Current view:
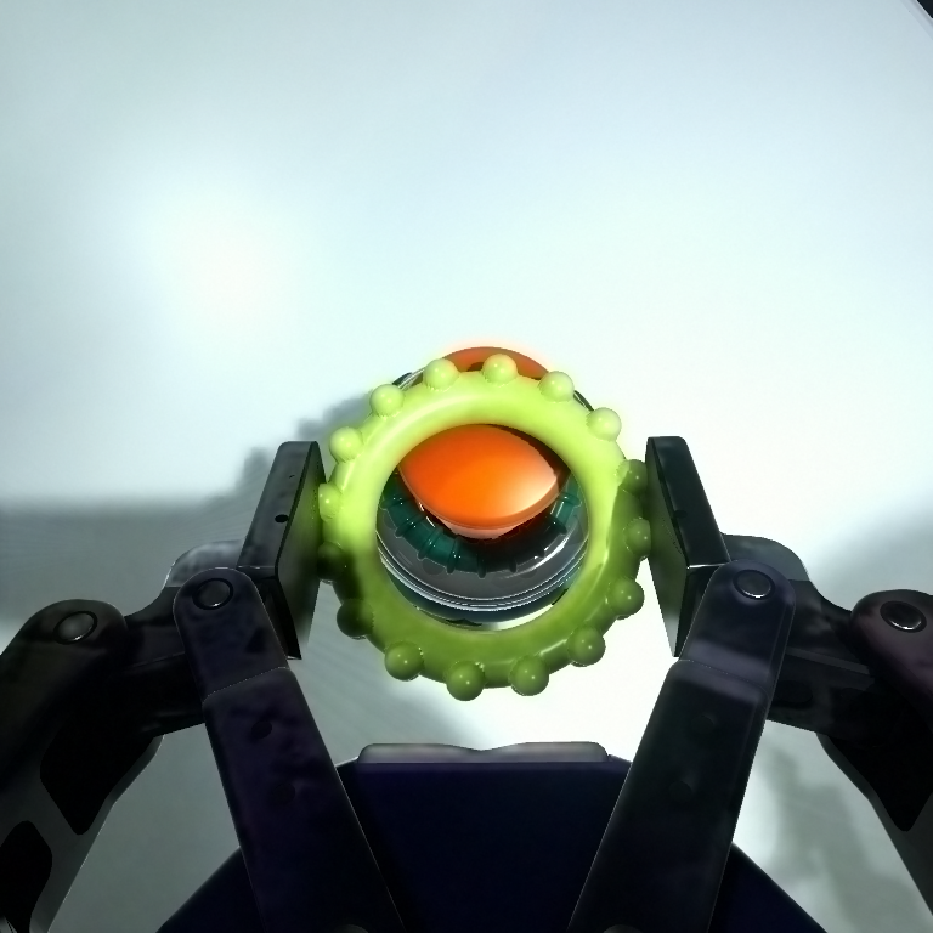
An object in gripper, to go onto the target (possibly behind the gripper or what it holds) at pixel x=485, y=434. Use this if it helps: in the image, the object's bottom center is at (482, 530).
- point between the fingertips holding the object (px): (481, 457)
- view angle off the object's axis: 9 deg
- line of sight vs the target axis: 9 deg
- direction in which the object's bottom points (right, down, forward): [0.01, 0.24, 0.97]
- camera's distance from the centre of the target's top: 17.3 cm
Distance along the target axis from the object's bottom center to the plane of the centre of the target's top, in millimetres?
Unclear when looking along the axis: about 0 to 16 mm. A side view would settle it.
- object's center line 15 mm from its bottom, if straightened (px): (483, 526)
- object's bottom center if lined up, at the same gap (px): (486, 431)
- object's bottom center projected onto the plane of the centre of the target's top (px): (481, 531)
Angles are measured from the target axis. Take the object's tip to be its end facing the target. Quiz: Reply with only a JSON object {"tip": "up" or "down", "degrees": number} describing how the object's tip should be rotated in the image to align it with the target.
{"tip": "up", "degrees": 7}
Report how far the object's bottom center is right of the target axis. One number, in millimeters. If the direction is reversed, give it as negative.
-0.8
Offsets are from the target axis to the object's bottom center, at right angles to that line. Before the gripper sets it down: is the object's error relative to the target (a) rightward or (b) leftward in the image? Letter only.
b
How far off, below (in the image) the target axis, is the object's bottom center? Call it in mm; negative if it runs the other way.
+20.6
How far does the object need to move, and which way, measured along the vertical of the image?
20.6 mm toward the top
